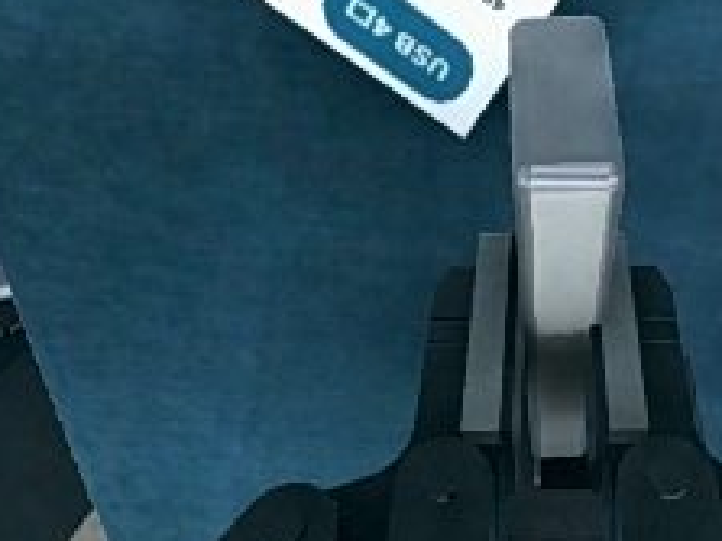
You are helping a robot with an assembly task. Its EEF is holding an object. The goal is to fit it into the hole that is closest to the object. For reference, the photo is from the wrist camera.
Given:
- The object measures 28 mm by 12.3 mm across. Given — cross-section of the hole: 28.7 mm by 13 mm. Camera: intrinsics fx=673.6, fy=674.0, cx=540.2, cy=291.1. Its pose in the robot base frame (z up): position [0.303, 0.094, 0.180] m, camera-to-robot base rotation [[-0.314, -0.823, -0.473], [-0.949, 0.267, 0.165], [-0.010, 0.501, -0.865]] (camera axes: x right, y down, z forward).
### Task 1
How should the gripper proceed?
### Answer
Swing the object's tail end 11° further from the camera, pivoting on its leading end. Roll it 2° clockwise, as seen from its tail end. Move the object 1.9 mm to the right and 6.3 mm nearer to the camera. Then push it straight in.
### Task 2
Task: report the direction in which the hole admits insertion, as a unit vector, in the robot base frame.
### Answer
[-0.91, 0.28, -0.31]
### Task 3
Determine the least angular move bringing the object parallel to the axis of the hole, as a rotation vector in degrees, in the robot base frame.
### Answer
[3, 10, 1]
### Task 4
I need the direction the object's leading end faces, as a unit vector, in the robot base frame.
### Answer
[-0.84, 0.27, -0.48]
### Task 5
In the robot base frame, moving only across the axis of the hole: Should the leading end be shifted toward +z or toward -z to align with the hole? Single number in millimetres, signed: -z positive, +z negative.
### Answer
-6.0
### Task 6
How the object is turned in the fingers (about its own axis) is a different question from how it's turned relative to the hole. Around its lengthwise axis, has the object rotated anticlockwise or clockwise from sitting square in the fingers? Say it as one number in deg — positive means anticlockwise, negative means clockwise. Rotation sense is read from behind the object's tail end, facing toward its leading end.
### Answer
+2
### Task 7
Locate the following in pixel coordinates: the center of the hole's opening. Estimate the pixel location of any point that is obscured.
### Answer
(564, 431)
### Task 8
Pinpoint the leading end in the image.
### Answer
(555, 400)
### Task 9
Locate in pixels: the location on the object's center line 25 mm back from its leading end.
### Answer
(557, 353)
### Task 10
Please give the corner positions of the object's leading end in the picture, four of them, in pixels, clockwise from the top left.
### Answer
(528, 349), (577, 346), (586, 457), (532, 460)
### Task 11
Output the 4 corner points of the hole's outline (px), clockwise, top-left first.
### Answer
(536, 380), (589, 379), (595, 489), (535, 490)
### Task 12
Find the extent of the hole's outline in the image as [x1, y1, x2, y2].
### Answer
[535, 379, 595, 490]
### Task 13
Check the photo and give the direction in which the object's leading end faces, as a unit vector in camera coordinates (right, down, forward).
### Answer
[0.01, 0.52, 0.85]
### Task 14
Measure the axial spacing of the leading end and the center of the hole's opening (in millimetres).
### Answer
3.3
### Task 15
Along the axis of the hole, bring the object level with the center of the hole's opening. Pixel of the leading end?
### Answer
(556, 408)
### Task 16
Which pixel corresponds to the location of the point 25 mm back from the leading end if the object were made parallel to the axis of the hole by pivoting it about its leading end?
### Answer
(554, 334)
